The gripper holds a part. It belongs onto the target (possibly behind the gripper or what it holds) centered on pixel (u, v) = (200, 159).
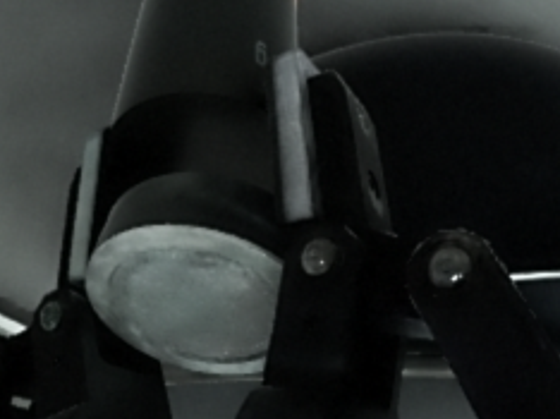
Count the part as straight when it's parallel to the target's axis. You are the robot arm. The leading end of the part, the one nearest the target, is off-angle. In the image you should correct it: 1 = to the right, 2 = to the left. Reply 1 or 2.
2
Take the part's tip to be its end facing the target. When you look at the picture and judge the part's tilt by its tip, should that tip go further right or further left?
The tip should go further left.
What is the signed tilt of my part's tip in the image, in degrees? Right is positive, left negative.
8°
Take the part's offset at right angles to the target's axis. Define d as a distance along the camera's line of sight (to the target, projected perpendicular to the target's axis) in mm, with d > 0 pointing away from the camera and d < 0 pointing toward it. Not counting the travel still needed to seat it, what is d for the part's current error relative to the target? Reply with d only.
-2.8
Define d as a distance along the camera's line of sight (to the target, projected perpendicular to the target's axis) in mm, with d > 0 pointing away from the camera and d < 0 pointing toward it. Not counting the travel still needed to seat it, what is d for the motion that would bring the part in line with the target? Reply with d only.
2.8
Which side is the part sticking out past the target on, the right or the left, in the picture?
right
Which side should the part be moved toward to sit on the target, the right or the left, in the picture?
left
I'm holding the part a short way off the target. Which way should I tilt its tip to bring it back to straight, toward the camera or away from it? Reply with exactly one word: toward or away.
toward
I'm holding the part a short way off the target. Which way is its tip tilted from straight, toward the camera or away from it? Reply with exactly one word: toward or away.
away
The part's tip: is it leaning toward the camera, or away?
away
